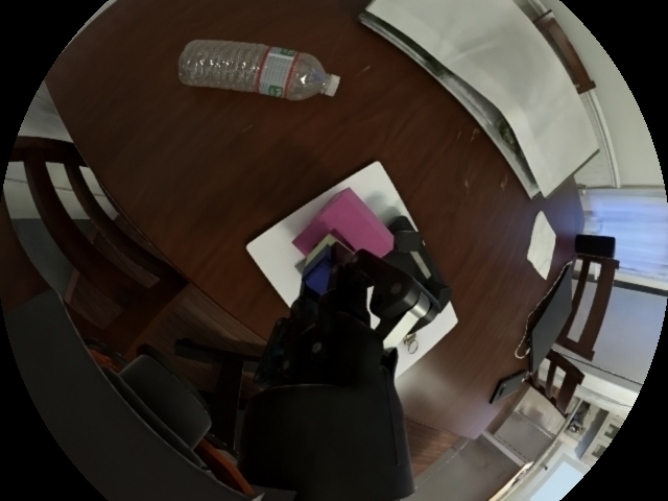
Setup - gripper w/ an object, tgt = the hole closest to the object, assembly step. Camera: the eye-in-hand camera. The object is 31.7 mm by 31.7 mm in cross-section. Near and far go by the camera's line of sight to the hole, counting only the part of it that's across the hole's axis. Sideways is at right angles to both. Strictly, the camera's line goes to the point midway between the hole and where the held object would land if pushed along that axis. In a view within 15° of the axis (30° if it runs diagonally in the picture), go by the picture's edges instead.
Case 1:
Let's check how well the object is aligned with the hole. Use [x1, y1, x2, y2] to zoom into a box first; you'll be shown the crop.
[280, 190, 390, 300]
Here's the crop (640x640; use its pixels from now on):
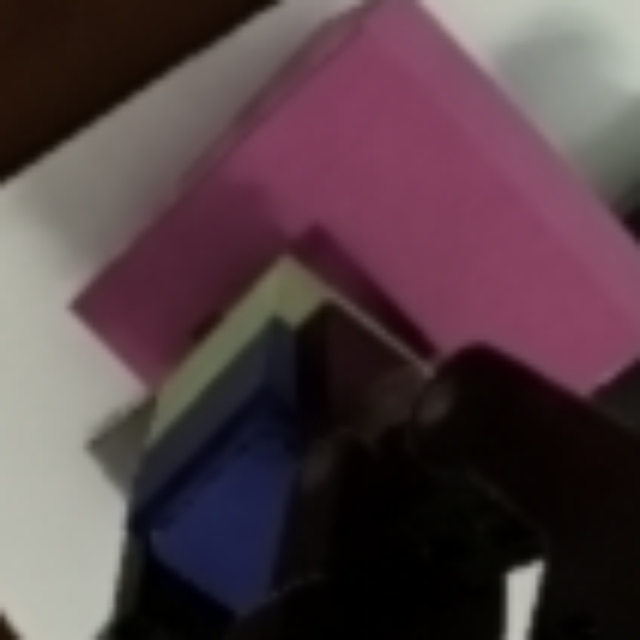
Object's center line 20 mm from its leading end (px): (289, 447)
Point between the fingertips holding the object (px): (275, 421)
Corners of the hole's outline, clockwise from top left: (187, 333), (317, 219), (453, 365), (318, 466)
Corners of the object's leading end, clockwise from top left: (286, 252), (437, 372), (310, 493), (162, 384)
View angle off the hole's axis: 31°
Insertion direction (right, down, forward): [0.26, -0.45, 0.85]
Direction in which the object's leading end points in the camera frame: [0.06, -0.49, 0.87]
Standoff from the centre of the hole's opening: 10.2 mm
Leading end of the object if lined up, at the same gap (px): (301, 377)
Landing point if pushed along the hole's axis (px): (315, 350)

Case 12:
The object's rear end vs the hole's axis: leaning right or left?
Right

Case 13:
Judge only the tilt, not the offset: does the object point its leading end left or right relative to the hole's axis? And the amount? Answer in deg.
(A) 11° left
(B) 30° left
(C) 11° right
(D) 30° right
A

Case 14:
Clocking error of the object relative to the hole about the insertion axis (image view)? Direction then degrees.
CCW 4 deg

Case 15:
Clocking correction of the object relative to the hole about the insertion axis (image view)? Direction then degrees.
CW 4 deg

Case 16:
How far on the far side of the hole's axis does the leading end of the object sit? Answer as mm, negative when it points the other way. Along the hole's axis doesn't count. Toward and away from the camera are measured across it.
0.4

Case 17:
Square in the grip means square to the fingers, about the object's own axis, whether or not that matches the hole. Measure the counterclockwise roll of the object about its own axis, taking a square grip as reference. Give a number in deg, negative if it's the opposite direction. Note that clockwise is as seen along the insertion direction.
3
